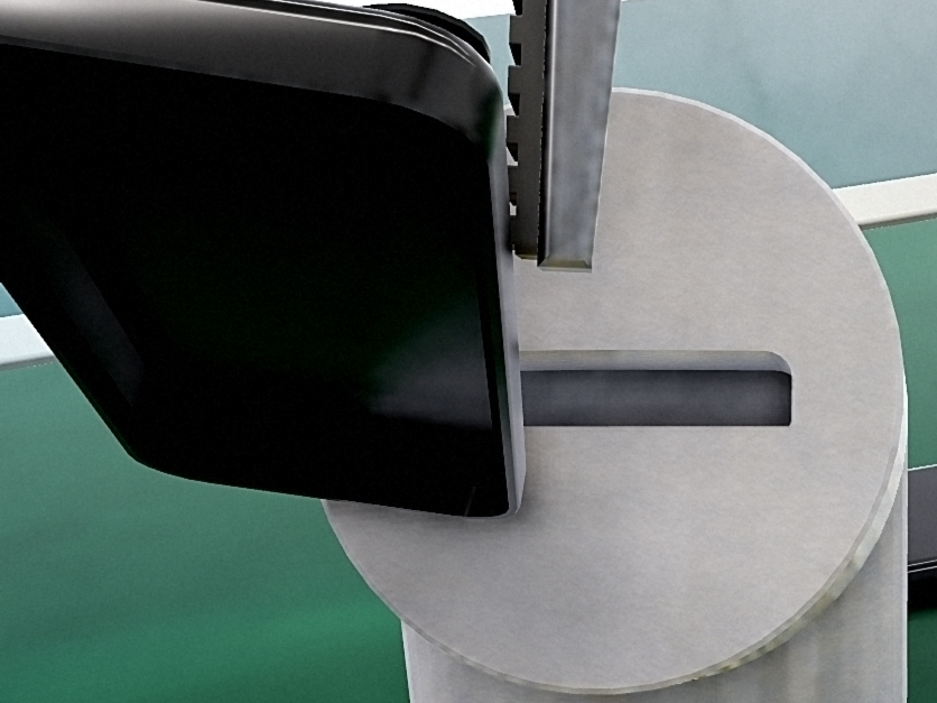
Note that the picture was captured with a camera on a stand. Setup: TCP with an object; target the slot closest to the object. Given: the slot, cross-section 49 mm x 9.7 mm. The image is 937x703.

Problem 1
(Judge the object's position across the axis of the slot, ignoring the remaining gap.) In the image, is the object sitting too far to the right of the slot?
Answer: No

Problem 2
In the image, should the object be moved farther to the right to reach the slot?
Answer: Yes

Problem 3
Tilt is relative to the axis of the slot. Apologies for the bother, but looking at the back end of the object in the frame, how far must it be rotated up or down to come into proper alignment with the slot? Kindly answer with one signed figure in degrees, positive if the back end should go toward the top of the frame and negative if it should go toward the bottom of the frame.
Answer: -12°

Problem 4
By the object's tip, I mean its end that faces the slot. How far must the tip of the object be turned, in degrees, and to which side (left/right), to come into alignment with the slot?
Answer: 11 degrees, right

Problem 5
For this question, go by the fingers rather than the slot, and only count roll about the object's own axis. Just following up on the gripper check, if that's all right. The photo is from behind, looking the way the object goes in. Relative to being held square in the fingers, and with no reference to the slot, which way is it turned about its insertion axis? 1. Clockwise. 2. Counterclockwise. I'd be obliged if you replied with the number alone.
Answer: 1

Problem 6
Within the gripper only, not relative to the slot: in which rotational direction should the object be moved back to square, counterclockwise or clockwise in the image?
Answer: Counterclockwise

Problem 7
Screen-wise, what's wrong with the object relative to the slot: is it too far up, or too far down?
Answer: It's too far down on the screen.

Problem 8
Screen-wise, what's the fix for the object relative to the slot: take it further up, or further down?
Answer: Take it further up on the screen.

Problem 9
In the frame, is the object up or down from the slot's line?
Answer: It's down from the line in the frame.

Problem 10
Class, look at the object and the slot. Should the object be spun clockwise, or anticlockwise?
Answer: anticlockwise

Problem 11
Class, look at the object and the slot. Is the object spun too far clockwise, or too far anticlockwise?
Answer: clockwise

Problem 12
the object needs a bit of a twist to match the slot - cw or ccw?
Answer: ccw
